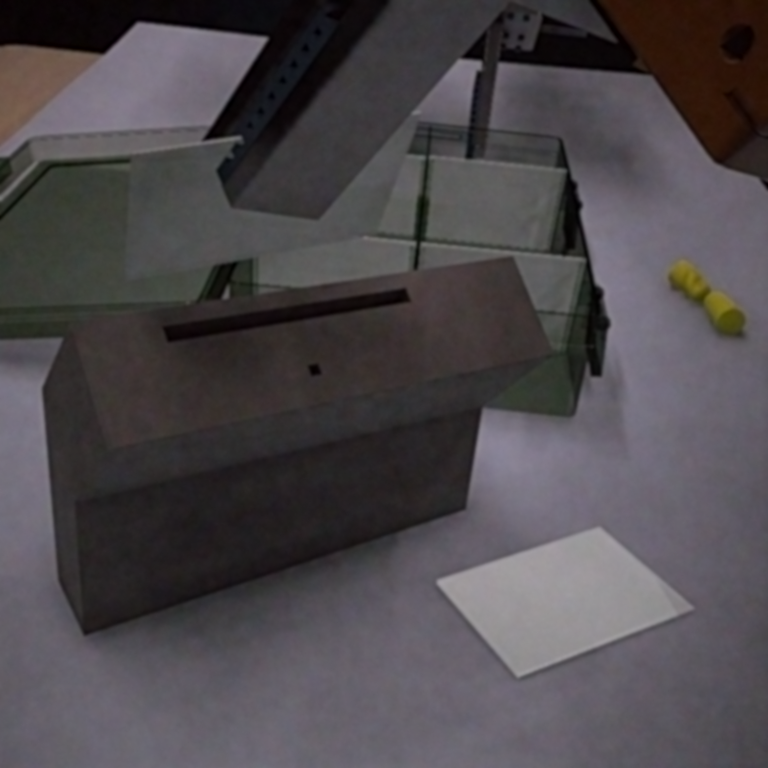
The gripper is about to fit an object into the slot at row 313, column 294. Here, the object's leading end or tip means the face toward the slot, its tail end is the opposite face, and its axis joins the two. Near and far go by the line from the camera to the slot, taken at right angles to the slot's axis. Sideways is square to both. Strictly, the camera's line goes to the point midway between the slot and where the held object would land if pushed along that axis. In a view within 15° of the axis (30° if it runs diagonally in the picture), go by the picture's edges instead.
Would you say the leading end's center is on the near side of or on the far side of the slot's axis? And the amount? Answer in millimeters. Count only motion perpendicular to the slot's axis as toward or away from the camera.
far side, 1 mm
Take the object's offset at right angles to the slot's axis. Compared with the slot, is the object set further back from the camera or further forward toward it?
Further back
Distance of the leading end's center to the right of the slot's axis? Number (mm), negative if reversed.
-15
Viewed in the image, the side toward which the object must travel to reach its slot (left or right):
Right
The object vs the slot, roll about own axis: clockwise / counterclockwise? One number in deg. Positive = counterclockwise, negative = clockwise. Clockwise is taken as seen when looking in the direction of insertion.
-1
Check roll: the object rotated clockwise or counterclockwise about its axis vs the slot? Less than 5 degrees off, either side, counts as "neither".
neither
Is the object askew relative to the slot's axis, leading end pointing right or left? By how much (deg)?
right, 13 degrees
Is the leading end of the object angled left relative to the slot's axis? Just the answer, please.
no
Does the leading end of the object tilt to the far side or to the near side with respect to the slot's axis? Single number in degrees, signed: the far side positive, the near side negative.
-2
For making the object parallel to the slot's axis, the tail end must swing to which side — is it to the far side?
no
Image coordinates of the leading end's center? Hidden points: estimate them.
(256, 255)
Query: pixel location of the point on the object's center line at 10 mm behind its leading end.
(263, 227)
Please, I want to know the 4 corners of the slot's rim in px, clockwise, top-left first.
(161, 326), (406, 287), (411, 302), (167, 343)
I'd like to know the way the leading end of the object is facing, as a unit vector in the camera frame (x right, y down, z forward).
[-0.25, 0.52, 0.81]
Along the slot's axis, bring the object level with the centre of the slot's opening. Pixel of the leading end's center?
(246, 270)
